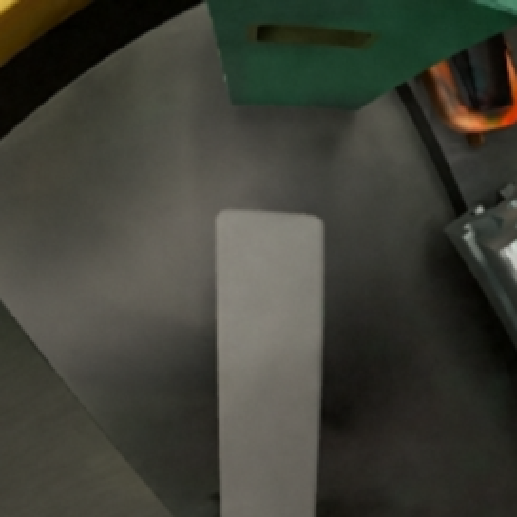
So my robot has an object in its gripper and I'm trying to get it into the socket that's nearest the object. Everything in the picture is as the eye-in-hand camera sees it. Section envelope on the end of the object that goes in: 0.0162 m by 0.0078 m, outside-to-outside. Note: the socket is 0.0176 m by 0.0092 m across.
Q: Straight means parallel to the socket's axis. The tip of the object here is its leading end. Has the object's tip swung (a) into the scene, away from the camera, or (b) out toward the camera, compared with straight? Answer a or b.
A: a
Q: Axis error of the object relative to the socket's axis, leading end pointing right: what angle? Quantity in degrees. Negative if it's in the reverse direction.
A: -1
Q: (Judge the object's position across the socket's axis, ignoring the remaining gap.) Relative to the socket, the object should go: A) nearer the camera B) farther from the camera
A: B
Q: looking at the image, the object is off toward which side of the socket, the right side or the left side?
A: the left side
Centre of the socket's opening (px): (312, 35)
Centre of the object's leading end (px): (268, 211)
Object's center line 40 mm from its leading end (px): (266, 457)
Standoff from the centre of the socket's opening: 3.20 cm
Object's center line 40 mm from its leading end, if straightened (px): (265, 433)
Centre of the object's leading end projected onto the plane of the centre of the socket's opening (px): (267, 21)
